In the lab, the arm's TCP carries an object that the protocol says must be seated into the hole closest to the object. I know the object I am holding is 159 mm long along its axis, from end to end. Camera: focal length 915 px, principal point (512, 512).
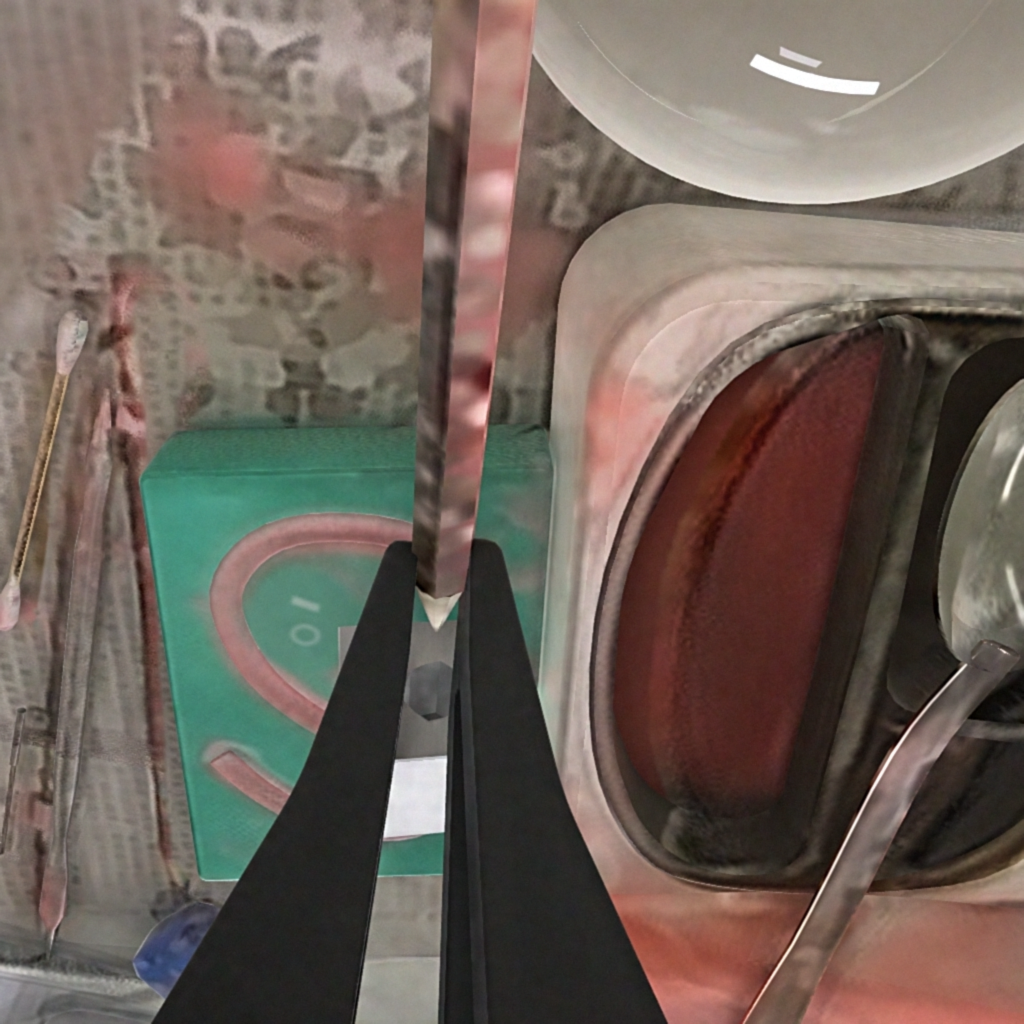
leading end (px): (436, 629)
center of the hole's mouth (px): (434, 690)
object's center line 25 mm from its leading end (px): (446, 501)
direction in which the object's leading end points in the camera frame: [-0.11, 0.65, 0.75]
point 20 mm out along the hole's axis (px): (440, 626)
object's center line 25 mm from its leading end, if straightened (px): (445, 524)
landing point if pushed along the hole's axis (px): (432, 673)
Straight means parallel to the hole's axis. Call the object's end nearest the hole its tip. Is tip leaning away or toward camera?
toward
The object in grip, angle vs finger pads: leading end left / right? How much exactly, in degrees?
2 deg right
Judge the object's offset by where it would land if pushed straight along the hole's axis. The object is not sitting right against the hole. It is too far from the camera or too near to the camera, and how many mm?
Too far from the camera, by 3 mm.
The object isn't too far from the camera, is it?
Yes, it is.
